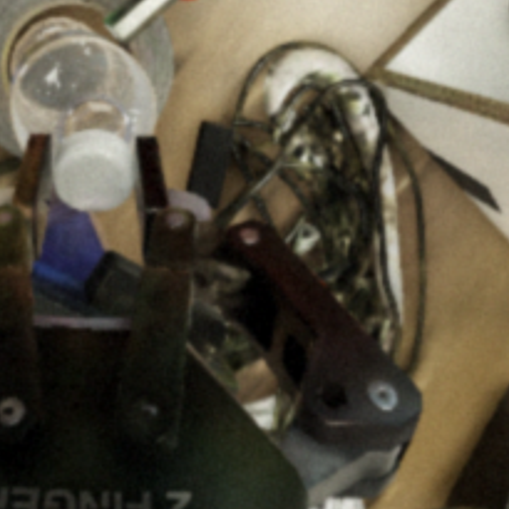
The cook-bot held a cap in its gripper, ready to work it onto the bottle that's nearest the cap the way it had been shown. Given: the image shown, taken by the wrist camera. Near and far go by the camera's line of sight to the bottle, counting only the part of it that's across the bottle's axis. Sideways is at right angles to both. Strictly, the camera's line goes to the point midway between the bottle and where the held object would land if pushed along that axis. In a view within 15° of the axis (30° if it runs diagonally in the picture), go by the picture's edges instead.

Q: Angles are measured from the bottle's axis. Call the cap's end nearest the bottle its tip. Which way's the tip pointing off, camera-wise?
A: Toward the camera.

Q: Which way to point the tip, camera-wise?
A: Away from the camera.

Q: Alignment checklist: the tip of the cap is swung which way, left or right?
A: right

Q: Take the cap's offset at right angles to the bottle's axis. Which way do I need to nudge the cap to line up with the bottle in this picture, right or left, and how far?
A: Right, 4.8 mm

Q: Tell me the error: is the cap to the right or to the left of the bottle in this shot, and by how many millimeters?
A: To the left, 4.8 millimeters
